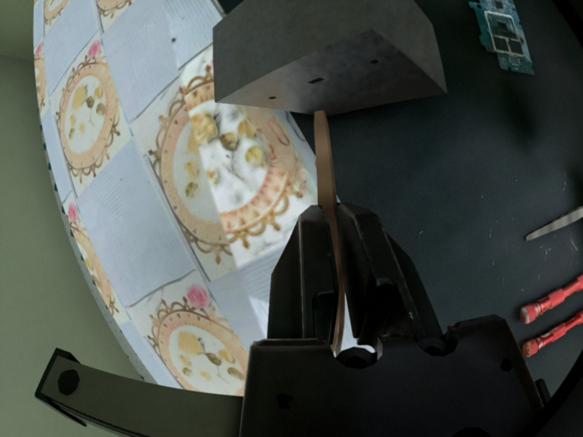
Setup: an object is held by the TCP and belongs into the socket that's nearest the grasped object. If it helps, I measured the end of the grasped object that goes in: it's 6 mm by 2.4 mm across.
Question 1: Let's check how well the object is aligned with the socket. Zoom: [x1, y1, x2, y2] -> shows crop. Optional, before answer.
[250, 60, 390, 200]
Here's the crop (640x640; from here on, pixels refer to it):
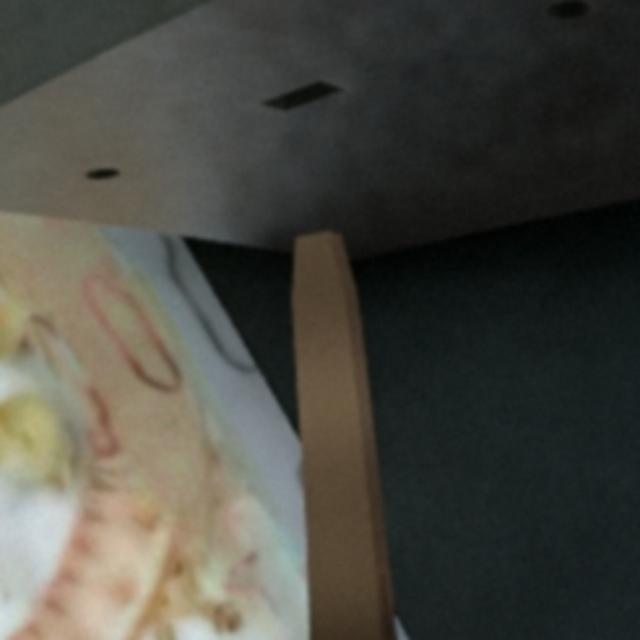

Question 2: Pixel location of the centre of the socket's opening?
(302, 96)

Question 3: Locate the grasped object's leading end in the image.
(318, 236)

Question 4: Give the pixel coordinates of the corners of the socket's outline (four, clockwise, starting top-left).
(258, 103), (319, 81), (346, 89), (285, 111)

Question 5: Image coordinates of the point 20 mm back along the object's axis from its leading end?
(339, 459)

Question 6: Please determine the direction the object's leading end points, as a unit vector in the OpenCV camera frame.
[-0.09, -0.98, -0.17]

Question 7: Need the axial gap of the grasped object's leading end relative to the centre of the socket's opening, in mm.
13.1

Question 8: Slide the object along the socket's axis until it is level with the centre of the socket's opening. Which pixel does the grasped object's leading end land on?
(303, 99)

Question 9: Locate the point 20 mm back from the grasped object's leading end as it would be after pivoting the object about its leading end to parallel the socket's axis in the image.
(339, 459)

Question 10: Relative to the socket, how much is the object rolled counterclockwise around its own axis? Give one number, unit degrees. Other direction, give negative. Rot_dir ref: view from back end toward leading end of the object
-10

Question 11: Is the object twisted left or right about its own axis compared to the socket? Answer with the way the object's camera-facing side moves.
right

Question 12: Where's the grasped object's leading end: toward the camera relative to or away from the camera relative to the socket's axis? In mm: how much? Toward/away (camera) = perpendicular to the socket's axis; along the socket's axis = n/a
0.9 mm away

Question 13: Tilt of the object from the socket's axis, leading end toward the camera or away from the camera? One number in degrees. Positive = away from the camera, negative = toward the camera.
-1

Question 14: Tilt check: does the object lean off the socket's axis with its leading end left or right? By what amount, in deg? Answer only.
0°

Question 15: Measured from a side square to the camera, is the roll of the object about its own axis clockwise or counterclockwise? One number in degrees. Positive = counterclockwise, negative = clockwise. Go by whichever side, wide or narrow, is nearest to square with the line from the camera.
28
